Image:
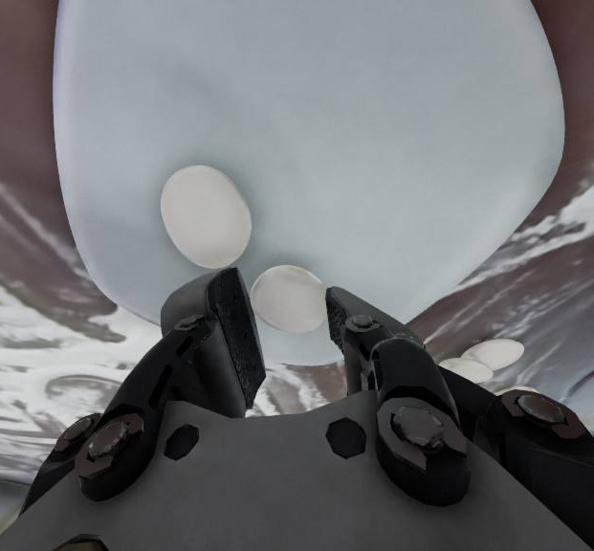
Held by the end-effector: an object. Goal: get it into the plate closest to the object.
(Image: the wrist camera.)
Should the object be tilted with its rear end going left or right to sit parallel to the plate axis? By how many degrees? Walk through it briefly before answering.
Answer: Leading end at (290, 298)
10 mm back along its center line: (290, 312)
If it were straight, that would be at (291, 312)
The difference has a component of 1.8 px left
At about 2.07 px/mm, that's 1.8 / 2.07 = 0.9 mm
Its rear end leans asin(0.9 / 10) = 5° that way, so its leading end points right
=> 5° right

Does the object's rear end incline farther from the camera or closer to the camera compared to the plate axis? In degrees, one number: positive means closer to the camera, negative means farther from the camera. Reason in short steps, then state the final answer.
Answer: If it were straight, the object would be seen about 42° from end-on
It's seen about 40° from end-on
Its rear end leans 42 - 40 = 2° closer to the camera, so its leading end points farther from the camera
=> 2

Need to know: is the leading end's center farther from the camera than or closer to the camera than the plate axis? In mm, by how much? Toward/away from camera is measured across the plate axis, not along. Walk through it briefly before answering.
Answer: Leading end at (290, 298), plate at (287, 244)
Gap along the axis ≈ 7.2 mm
Pushed straight in, it lands at (289, 289)
Its miss has a component of 45.3 px farther from the camera
Scale that way ≈ 1.62 px/mm
Offset = 45.3 / 1.62 = 28.0 mm
=> 28.0 mm farther

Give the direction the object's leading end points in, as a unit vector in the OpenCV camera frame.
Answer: [0.10, -0.56, 0.82]

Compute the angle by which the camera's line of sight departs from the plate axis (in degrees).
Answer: 28

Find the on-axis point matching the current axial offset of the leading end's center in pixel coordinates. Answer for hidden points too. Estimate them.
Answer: (288, 252)
